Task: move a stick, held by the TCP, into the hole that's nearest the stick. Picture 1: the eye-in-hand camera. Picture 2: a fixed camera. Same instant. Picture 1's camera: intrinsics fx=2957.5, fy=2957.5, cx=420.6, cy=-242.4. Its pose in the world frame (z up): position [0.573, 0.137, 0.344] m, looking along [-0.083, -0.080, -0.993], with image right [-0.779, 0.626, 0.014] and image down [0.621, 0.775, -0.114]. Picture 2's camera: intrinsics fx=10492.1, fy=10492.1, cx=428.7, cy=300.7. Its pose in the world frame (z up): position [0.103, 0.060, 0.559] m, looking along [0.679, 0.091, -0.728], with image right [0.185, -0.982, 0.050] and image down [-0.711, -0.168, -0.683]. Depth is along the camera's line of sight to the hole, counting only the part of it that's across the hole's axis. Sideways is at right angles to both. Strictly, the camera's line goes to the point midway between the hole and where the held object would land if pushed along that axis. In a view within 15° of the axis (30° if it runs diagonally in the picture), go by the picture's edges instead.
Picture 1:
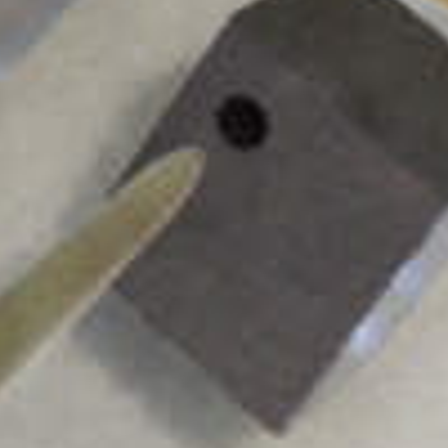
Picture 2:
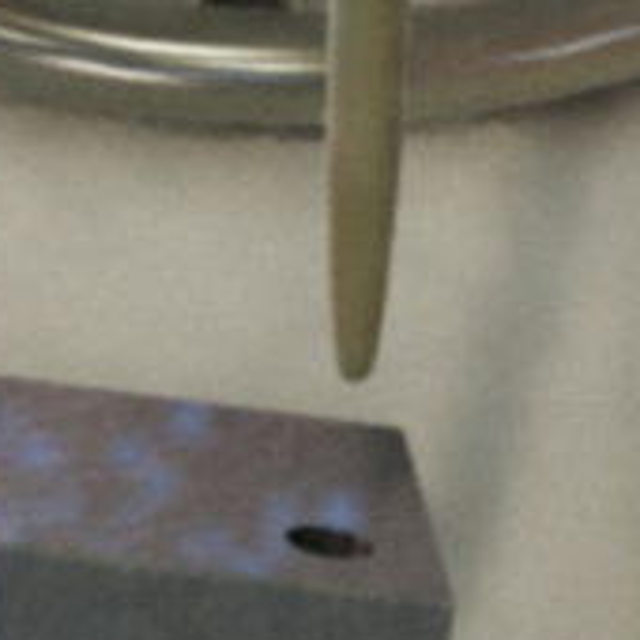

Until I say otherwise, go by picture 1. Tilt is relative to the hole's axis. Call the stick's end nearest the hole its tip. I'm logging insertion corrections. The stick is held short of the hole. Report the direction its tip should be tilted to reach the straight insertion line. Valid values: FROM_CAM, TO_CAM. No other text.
TO_CAM
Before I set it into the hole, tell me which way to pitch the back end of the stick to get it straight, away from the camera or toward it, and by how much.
Away from the camera by 20°
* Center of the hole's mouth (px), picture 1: (242, 123)
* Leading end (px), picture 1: (193, 157)
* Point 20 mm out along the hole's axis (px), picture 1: (155, 180)
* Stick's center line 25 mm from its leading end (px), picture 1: (149, 200)
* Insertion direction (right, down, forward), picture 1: [0.40, -0.19, 0.90]
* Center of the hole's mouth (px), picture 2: (329, 542)
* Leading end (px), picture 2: (354, 376)
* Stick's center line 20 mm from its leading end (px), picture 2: (364, 142)
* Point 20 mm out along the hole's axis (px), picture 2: (377, 272)
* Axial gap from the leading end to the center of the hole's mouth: 12.4 mm
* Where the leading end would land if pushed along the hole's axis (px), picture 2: (324, 543)
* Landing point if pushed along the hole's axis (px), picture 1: (245, 123)
